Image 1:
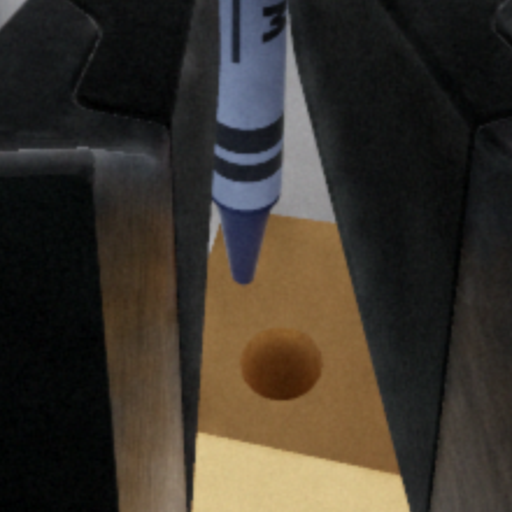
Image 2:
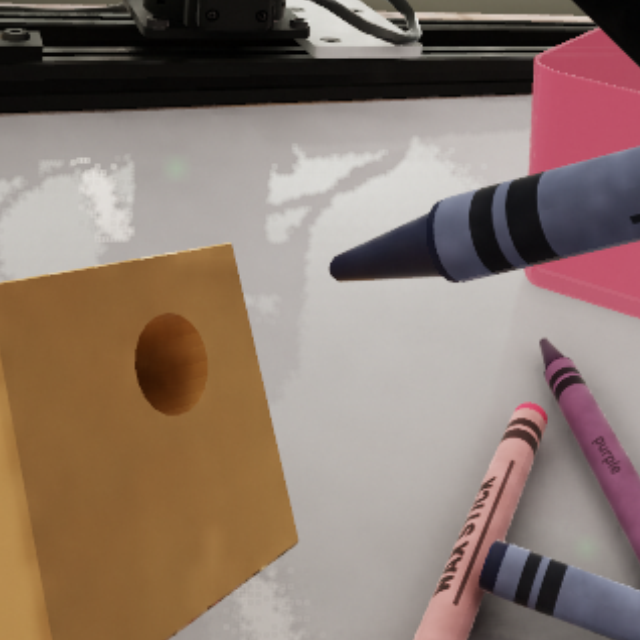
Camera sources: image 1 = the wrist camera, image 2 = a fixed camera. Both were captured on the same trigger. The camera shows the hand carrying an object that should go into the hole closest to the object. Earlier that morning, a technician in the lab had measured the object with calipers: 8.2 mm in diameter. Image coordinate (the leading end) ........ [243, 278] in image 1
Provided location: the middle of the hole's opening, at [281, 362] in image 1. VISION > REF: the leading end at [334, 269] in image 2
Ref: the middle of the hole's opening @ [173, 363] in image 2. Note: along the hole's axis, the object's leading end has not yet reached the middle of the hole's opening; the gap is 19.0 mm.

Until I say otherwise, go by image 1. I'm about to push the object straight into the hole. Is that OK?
Not yet. Swing the object's tail end 7.4 degrees left, pivoting on its leading end. Shift the object 2.9 mm right and 3.3 mm away from the camera. Then push it straight in.
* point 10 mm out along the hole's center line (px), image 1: [272, 305]
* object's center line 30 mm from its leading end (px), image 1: [245, 67]
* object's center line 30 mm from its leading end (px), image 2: [602, 202]
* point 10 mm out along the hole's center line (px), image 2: [257, 337]
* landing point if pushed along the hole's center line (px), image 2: [174, 320]
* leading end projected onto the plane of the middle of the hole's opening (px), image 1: [261, 390]
